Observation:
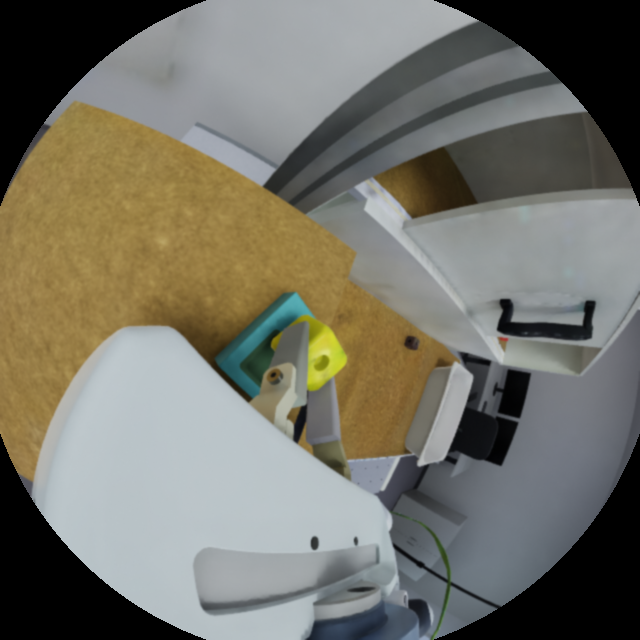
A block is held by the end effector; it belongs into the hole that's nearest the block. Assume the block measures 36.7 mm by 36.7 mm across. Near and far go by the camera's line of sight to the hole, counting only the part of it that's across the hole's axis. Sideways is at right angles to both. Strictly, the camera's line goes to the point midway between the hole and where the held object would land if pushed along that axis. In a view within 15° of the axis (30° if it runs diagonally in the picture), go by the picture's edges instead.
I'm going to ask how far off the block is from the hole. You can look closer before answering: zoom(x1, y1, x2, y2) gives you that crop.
zoom(190, 280, 400, 490)
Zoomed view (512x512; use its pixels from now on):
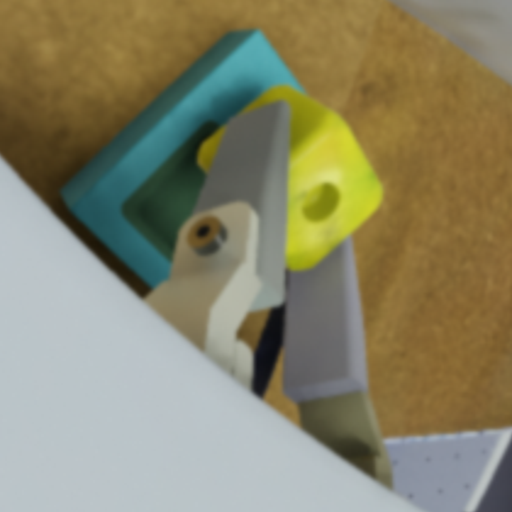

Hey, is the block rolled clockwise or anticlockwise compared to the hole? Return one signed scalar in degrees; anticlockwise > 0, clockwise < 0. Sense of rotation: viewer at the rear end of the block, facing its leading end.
-1

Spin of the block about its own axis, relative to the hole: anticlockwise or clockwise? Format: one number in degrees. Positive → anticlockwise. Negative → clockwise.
-1

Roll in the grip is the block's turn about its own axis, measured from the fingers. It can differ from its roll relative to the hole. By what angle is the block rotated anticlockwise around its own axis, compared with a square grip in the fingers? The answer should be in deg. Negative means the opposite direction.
2

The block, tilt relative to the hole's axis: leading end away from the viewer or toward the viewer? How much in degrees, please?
toward, 6°

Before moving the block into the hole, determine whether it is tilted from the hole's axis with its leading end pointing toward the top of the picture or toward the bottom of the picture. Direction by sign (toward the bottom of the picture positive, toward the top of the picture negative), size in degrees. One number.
-12

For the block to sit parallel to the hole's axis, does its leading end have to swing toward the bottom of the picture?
yes
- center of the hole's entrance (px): (205, 207)
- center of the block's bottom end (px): (262, 152)
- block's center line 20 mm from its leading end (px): (292, 178)
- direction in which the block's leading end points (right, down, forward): [-0.52, -0.30, 0.80]
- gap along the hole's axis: 22 mm
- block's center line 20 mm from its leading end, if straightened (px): (293, 163)
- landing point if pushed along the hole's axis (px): (234, 143)
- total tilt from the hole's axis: 13°
